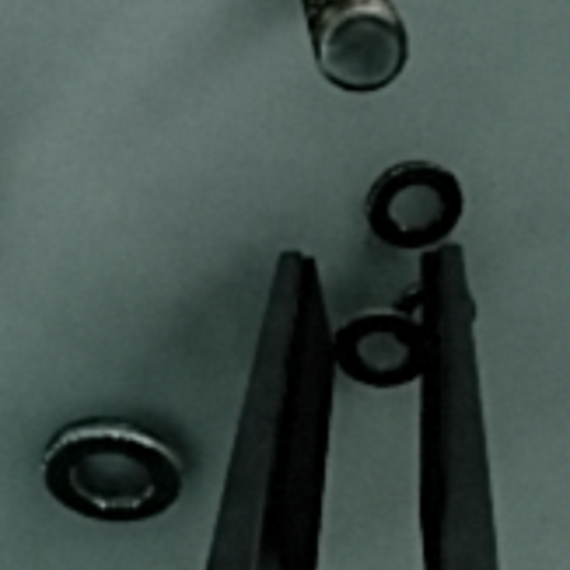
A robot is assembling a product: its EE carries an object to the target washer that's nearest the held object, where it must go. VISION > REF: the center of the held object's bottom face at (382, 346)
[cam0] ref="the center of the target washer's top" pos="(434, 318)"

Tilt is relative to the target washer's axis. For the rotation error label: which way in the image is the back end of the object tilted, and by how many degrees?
Left, 11°
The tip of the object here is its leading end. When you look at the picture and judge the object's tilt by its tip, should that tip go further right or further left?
The tip should go further left.
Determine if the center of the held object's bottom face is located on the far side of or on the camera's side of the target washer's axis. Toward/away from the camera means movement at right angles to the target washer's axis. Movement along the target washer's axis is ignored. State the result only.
Camera's side
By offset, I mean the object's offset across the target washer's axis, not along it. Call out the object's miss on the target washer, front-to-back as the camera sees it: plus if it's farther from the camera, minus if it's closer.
-8.3 mm
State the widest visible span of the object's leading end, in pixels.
97
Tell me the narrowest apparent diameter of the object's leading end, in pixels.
73
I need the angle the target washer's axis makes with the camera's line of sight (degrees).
41
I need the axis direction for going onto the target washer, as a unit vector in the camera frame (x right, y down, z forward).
[-0.10, -0.67, 0.74]
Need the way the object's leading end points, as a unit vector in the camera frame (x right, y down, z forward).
[0.09, -0.66, 0.74]
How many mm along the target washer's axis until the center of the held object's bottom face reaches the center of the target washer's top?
13.7 mm
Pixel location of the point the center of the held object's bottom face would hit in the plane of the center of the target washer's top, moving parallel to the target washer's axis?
(373, 304)
